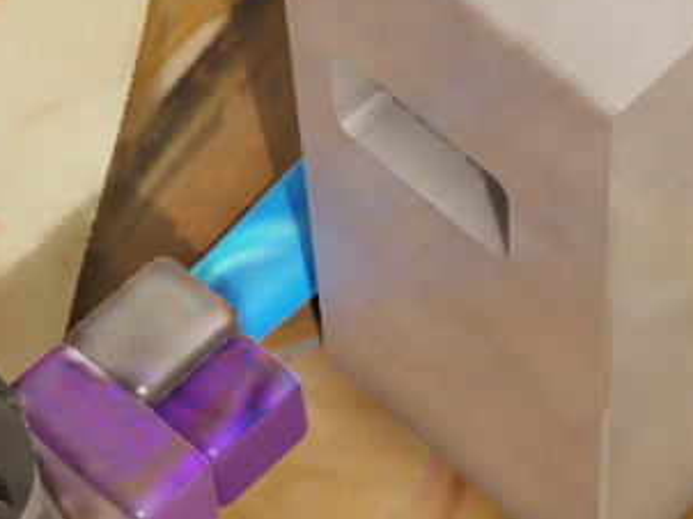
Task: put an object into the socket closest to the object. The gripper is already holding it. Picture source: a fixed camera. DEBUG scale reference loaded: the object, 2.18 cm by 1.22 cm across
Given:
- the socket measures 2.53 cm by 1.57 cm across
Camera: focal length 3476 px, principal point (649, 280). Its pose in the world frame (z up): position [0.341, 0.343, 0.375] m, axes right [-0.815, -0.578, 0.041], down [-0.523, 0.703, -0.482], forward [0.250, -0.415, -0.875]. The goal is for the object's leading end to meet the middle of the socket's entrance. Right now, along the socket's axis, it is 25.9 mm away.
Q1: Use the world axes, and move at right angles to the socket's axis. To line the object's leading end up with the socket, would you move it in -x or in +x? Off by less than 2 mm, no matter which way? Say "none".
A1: none
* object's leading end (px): (242, 334)
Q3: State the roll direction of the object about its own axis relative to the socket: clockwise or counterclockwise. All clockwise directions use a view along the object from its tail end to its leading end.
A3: counterclockwise
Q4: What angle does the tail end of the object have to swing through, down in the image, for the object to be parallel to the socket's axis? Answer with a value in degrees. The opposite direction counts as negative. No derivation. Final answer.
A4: 0.0
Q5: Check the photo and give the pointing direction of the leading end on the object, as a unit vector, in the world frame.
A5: [-0.12, -0.99, -0.01]
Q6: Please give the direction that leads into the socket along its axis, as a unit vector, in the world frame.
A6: [-0.13, -0.99, 0.00]
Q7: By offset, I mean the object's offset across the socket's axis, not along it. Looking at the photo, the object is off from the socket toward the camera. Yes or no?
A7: No
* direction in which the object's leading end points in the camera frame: [0.67, -0.63, 0.39]
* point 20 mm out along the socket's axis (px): (279, 278)
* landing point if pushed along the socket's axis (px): (423, 174)
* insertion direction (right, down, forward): [0.68, -0.63, 0.38]
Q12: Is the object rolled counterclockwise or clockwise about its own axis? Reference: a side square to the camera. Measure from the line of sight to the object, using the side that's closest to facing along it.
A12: counterclockwise
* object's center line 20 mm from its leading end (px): (95, 464)
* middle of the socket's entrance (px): (419, 155)
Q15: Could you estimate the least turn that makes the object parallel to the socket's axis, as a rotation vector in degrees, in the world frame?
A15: [0, 0, 0]
